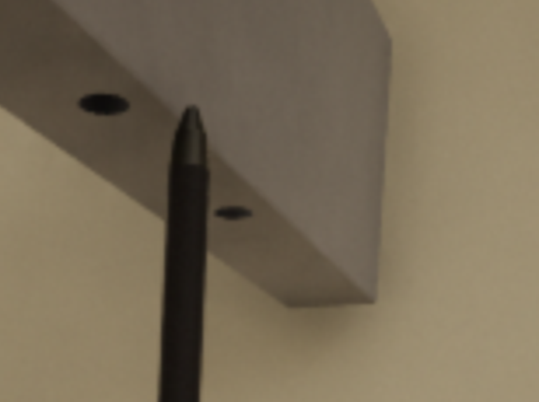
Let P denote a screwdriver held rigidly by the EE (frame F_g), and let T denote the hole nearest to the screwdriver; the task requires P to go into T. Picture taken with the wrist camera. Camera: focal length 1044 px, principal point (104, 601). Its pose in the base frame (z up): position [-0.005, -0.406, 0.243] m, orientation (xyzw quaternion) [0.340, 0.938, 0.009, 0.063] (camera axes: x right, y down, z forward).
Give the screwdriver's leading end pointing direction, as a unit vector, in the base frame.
[-0.67, -0.74, -0.08]
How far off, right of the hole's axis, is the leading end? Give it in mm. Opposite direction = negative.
9.6
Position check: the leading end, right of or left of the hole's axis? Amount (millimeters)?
9.6 mm right
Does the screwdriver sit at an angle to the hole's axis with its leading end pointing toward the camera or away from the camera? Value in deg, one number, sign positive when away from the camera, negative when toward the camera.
5
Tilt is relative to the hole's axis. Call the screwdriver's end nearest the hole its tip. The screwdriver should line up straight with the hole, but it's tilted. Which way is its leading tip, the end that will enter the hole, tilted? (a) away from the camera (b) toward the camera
a
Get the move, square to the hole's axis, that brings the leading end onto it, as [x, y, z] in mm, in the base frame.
[7.2, -6.6, -1.4]
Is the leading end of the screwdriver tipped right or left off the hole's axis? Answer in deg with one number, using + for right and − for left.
0
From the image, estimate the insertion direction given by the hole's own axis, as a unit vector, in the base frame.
[-0.68, -0.74, 0.00]
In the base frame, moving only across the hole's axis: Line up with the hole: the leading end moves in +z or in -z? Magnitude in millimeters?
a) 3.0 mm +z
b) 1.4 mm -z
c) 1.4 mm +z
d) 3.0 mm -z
b
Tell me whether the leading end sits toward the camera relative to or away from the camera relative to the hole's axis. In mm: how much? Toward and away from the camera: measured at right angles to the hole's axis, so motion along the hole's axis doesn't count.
2.2 mm toward
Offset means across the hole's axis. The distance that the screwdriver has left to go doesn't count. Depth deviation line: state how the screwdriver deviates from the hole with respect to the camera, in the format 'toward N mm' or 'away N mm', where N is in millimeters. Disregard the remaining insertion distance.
toward 2.2 mm
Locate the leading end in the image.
(191, 108)
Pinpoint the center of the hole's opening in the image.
(103, 104)
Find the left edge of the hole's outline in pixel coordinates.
(77, 103)
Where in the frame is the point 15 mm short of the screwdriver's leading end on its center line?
(185, 246)
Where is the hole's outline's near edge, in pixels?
(103, 93)
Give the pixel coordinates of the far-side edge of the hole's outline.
(104, 115)
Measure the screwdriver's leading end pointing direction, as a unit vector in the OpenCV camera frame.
[0.05, -1.00, 0.02]
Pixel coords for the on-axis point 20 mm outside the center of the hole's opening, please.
(95, 289)
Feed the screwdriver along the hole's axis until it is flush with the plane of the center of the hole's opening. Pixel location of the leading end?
(192, 99)
